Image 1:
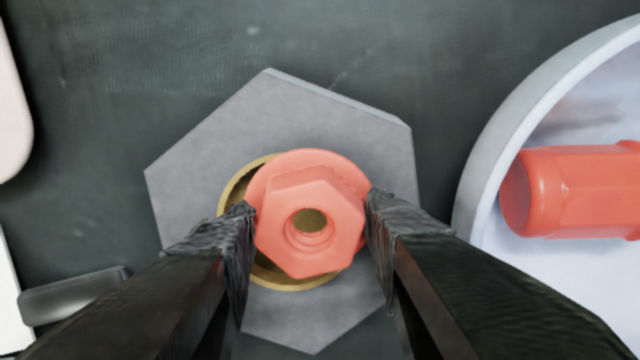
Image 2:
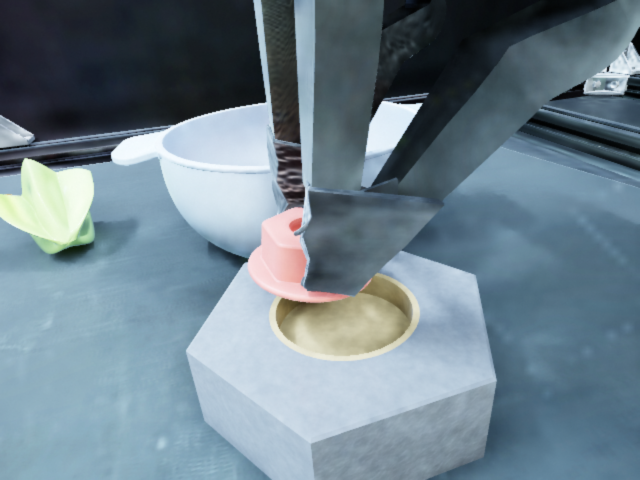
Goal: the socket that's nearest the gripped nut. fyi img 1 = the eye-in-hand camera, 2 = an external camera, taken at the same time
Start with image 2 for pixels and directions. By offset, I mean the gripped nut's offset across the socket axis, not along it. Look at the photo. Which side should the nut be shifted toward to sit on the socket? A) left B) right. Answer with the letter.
B
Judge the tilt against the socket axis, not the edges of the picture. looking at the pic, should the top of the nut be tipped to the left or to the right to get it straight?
left
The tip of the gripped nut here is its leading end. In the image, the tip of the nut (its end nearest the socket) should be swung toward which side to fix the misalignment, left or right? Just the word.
right
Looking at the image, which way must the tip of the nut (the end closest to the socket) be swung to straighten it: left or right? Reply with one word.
right
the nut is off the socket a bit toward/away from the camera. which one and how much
away, 4.7 mm
